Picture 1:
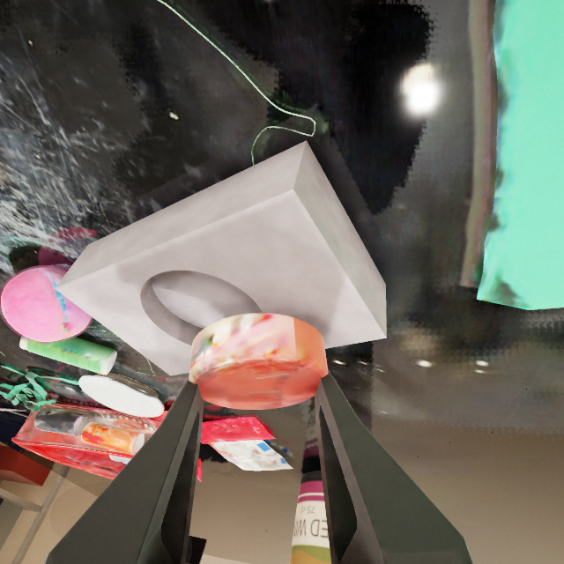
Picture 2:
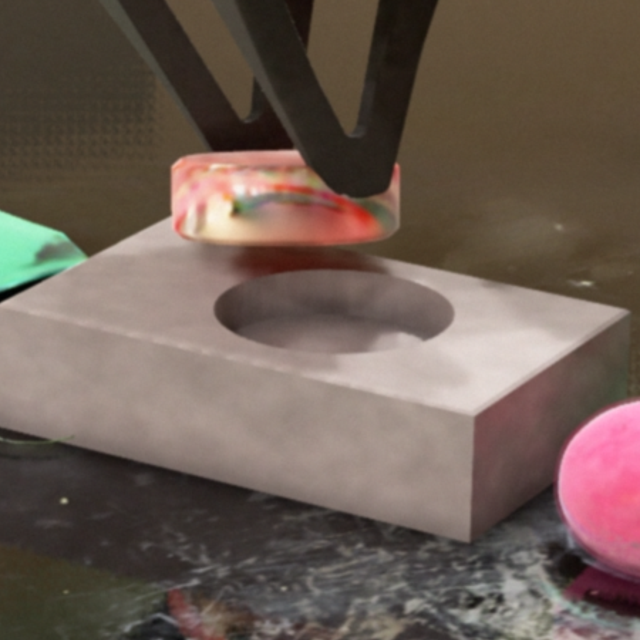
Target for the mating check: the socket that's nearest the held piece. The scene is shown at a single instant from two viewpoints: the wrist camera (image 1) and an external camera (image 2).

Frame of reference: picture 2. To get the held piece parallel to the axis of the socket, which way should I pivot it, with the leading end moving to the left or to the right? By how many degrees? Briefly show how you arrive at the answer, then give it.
Leading end at [285, 236]
10 mm back along its center line: [285, 192]
If it were straight, that would be at [286, 194]
The difference has a component of 1.1 px to the left
At about 4.35 px/mm, that's 1.1 / 4.35 = 0.3 mm
Its tail end leans asin(0.3 / 10) = 2° that way, so its leading end points to the right
Answer: 2 degrees left
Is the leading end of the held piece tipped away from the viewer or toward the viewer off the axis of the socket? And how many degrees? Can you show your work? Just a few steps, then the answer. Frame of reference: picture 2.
Leading end at [285, 236]
10 mm back along its center line: [285, 192]
If it were straight, that would be at [286, 194]
The difference has a component of 3.3 px away from the viewer
At about 1.39 px/mm, that's 3.3 / 1.39 = 2.4 mm
Its tail end leans asin(2.4 / 10) = 14° that way, so its leading end points toward the viewer
Answer: 14 degrees toward
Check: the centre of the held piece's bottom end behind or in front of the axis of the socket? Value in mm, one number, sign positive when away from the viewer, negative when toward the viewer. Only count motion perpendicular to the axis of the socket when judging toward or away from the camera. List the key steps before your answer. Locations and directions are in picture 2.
Picture 2: leading end at [285, 236], socket at [334, 310]
Picture 1: leading end at [258, 344], socket at [203, 315]
Let g be the gap along the axis, d the offset away from picture 2's camera, and s the offset to the right in picture 2
s ≈ -11.4 mm
In picture 2 it looks 16.9 mm out along the axis: 0.94 g + 0.35 d = 16.9
In picture 1 it looks 24.9 mm across the axis (right is positive): 0.99 d - 0.14 s = 24.9
Solving: g = 9.2 mm, d = 23.5 mm
Answer: 23.5
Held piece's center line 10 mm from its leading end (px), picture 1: [259, 368]
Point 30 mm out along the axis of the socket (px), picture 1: [178, 378]
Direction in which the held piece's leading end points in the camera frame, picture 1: [-0.05, -0.80, 0.60]
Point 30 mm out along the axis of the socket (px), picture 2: [337, 184]
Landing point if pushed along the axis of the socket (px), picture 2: [285, 273]
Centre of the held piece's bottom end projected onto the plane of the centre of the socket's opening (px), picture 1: [263, 326]
